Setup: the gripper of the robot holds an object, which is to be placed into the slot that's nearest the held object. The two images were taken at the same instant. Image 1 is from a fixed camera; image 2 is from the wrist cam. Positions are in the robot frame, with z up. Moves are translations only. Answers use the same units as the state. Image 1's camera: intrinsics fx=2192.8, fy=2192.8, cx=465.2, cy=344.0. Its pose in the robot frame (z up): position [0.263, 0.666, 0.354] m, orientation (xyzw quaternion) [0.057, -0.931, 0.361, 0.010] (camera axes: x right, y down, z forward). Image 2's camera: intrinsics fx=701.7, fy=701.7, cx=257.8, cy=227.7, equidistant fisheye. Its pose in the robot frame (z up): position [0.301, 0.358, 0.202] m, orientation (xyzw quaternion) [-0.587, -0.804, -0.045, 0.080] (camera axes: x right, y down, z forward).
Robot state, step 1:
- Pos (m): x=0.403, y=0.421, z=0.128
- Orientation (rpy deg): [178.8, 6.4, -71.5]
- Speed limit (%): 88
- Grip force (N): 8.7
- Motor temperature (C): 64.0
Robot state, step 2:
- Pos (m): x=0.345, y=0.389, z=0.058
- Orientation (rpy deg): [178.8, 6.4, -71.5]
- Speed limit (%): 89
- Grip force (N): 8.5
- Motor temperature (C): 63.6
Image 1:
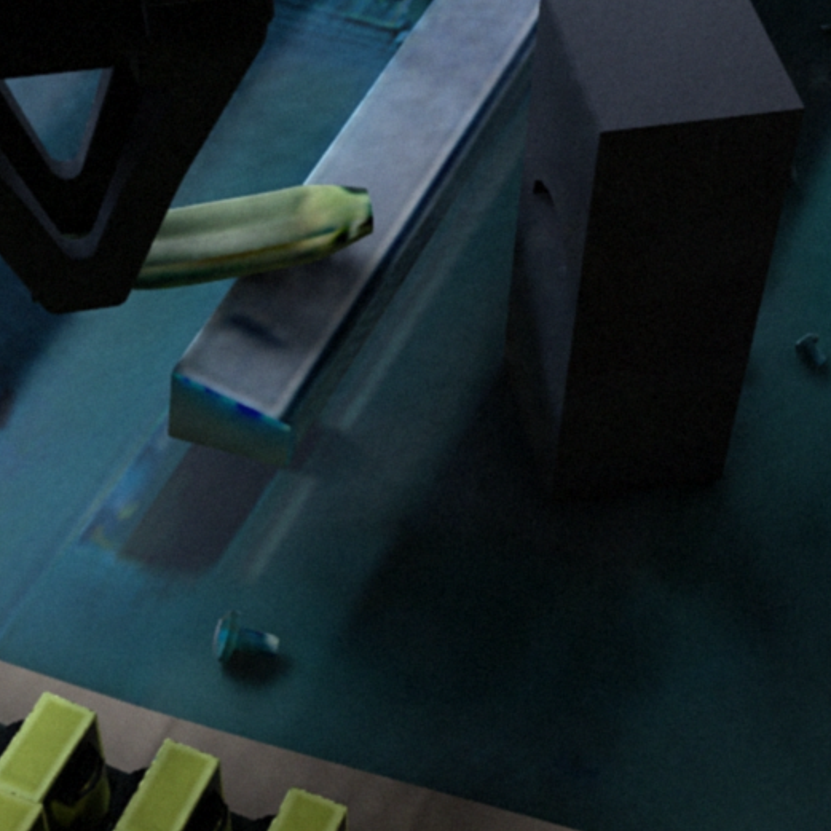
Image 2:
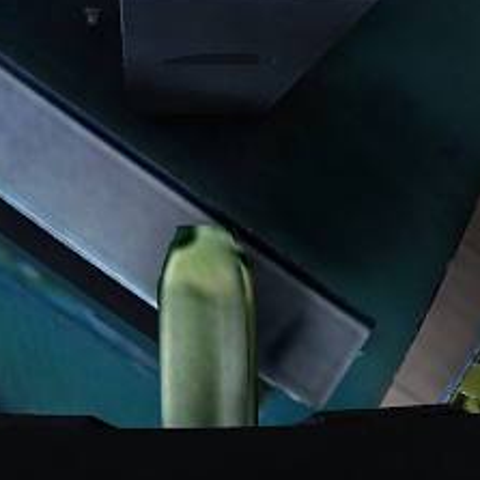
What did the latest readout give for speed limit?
89%
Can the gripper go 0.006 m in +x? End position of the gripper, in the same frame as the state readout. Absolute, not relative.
x=0.351, y=0.389, z=0.058
